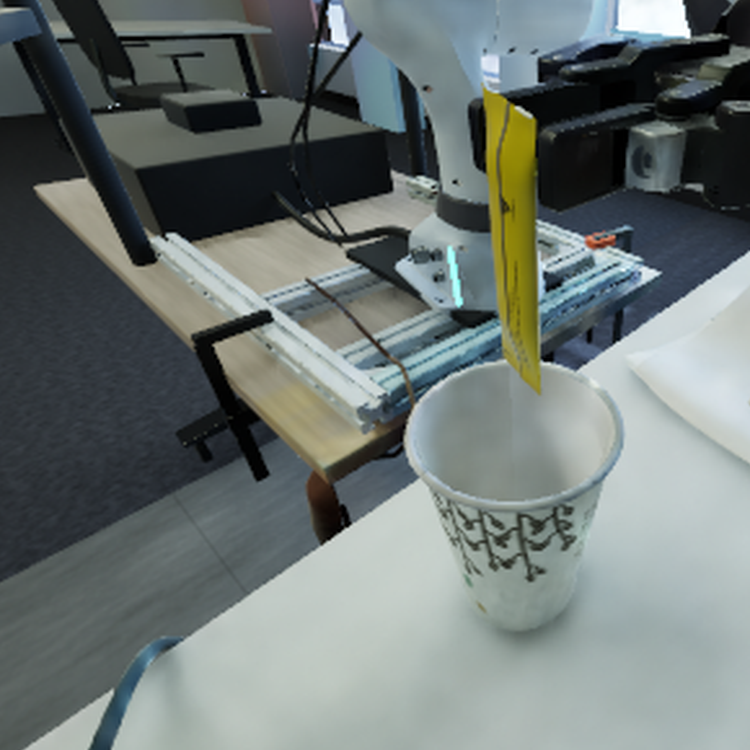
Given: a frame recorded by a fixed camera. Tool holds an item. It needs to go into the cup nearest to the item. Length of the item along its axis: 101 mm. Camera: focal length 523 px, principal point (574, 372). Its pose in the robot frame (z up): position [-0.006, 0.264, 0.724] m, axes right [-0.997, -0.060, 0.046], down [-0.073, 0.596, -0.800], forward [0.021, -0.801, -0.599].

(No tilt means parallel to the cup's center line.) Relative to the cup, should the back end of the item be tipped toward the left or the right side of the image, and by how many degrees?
Toward the right side, 2 degrees
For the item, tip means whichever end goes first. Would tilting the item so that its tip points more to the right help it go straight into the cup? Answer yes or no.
no
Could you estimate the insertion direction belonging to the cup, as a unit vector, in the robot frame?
[0.00, 0.00, -1.00]
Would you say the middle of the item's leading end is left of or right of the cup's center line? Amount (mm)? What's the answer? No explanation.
Right, 2.1 mm
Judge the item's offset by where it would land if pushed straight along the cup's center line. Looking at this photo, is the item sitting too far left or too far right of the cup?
It's sitting too far right.
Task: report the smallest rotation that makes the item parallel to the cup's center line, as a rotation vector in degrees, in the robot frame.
[3, -1, 0]
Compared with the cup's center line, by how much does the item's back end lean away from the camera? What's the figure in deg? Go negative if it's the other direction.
-3
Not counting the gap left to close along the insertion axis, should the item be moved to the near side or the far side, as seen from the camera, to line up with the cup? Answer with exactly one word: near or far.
near
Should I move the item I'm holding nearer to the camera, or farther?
I should move it nearer.
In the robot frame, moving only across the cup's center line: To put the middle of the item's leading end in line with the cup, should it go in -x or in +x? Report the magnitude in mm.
+x, 1.5 mm
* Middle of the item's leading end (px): (520, 376)
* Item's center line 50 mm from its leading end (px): (514, 262)
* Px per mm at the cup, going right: 2.4
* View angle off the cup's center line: 48 degrees
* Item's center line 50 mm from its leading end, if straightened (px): (518, 259)
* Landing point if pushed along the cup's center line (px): (521, 416)
